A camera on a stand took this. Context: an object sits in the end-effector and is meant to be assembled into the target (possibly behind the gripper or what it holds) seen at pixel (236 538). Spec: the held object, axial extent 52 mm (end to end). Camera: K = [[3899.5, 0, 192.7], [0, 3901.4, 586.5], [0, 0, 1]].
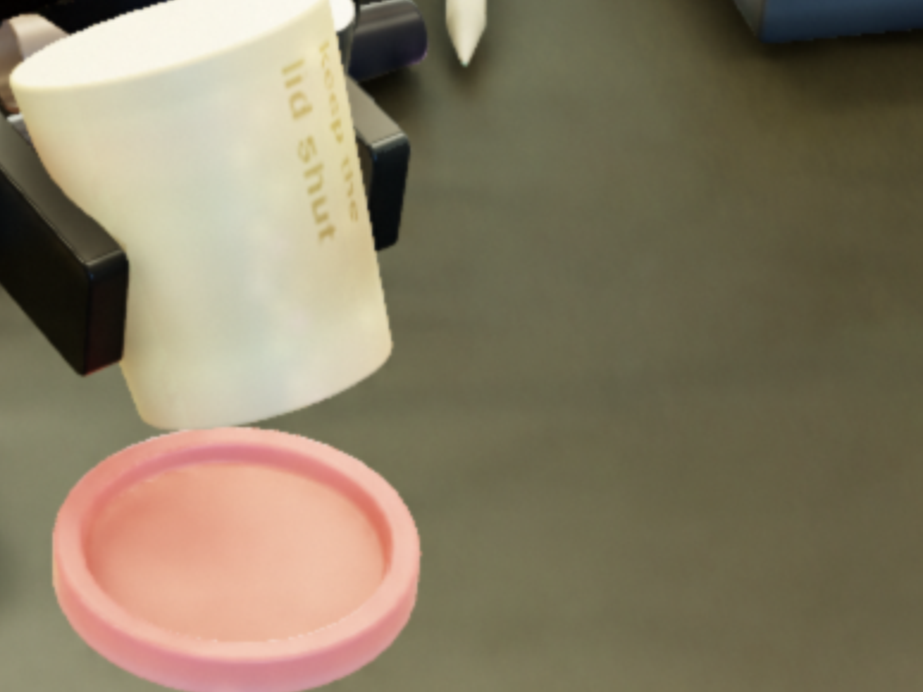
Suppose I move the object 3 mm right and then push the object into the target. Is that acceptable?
Not yet. That move goes the wrong way. Tilt the object's rear end 18° right and 20° towards the camera, pivoting on its bottom. Move the object 3 mm left. Then push it straight in.

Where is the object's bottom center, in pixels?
[266, 381]

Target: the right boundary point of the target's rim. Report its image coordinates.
[392, 546]

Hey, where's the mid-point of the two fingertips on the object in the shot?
[256, 268]

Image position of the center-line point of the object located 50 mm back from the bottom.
[171, 48]

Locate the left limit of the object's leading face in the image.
[139, 413]

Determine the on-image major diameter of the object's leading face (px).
262 px

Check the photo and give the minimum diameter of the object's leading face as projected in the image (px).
73 px

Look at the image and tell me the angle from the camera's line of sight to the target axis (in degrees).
50°

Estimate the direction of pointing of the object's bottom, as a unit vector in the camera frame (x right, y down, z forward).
[0.27, 0.91, 0.32]

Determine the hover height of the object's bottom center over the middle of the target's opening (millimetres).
28 mm
